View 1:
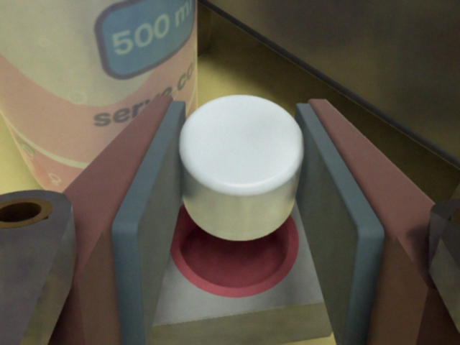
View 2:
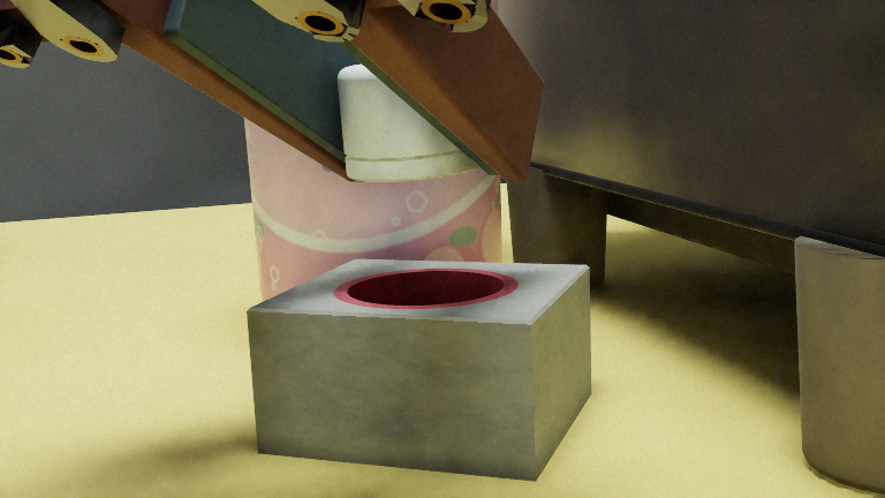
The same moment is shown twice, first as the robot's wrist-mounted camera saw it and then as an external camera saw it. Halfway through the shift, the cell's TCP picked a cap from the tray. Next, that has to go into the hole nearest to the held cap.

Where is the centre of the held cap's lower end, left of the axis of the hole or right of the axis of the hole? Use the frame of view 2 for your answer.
left

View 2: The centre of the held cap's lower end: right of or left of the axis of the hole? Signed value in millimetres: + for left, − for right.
0.7

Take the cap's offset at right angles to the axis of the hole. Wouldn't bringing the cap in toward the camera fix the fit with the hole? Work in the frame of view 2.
No

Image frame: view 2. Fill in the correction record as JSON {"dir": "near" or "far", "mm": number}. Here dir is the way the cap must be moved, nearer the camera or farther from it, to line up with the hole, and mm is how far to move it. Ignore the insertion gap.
{"dir": "far", "mm": 1.6}

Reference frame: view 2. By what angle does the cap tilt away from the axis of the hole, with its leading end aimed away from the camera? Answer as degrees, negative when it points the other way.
3

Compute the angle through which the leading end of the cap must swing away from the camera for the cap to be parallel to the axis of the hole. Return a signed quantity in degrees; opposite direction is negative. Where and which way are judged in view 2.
-3

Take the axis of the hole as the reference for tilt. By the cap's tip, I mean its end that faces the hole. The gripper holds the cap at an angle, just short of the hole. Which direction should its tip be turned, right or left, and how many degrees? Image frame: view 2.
Left, 3 degrees

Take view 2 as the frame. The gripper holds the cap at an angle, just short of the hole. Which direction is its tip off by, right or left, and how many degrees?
Right, 3 degrees
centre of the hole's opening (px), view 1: (233, 236)
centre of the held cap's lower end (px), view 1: (238, 190)
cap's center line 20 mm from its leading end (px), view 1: (241, 137)
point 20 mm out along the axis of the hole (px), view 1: (237, 193)
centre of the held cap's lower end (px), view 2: (416, 168)
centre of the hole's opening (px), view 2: (425, 287)
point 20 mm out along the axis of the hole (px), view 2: (421, 185)
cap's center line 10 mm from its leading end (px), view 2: (411, 116)
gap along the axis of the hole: 23.3 mm
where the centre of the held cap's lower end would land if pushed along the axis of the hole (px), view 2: (422, 288)
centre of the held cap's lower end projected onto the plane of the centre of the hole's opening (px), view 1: (234, 241)

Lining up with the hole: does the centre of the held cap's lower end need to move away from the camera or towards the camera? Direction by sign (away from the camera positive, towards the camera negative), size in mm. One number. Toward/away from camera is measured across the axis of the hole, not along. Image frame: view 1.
1.7

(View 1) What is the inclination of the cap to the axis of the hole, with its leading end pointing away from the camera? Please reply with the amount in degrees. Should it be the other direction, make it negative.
4

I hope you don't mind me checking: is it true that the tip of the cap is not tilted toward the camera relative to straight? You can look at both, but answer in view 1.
Yes

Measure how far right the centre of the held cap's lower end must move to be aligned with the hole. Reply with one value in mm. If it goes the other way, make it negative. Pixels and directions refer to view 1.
-0.3
